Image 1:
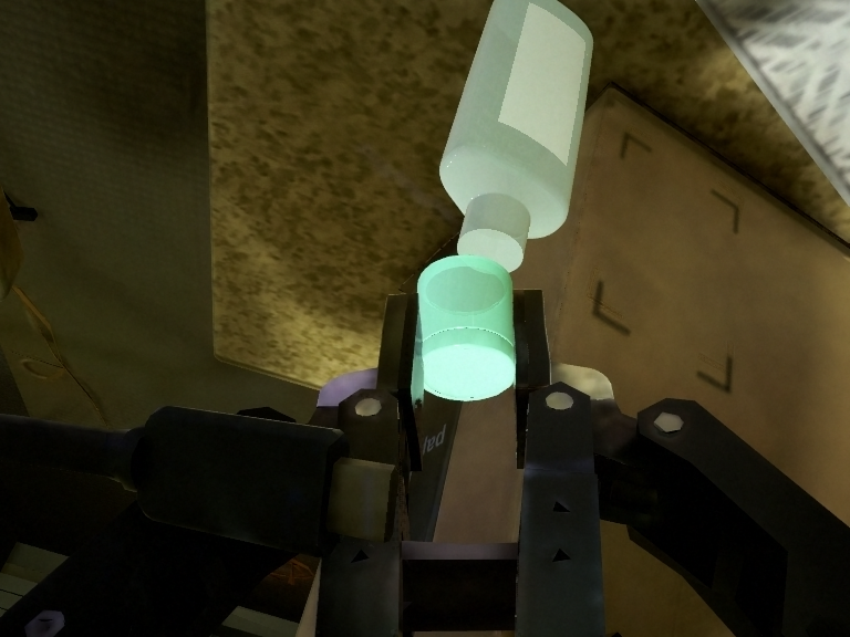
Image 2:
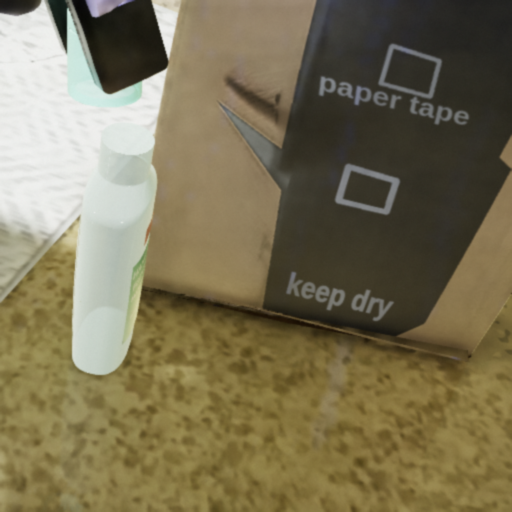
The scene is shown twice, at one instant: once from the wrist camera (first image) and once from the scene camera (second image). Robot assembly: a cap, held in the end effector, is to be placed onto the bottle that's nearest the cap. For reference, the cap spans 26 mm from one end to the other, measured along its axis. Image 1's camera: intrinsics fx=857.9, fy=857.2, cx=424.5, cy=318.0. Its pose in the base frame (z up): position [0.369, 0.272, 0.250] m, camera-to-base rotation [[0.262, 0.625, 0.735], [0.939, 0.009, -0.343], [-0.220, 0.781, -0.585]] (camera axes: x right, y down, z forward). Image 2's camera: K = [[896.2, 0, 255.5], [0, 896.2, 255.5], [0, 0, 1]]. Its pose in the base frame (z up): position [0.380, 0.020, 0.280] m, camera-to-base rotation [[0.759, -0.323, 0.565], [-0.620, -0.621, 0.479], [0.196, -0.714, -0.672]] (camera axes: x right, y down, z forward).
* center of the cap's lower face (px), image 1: (464, 285)
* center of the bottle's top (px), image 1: (489, 252)
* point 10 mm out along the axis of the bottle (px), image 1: (483, 281)
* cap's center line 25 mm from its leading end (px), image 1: (465, 372)
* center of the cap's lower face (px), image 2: (105, 92)
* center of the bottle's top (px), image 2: (128, 138)
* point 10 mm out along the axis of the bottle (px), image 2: (131, 113)
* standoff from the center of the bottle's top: 20.7 mm
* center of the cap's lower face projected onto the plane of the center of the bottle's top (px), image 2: (99, 146)
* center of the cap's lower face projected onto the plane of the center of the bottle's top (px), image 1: (480, 222)
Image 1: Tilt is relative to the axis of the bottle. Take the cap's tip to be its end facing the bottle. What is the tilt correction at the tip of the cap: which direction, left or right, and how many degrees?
Right, 11°
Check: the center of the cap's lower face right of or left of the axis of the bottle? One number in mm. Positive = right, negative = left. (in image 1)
-4.1
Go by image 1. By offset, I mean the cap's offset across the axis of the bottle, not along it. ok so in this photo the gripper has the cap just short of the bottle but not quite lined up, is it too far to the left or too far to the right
too far to the left
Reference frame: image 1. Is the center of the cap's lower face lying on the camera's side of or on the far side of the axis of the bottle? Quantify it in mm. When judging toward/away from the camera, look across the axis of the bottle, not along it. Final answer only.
camera's side, 10.1 mm
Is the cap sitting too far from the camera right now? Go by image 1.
No
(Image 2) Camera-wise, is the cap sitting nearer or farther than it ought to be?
nearer
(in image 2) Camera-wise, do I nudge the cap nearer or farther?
farther
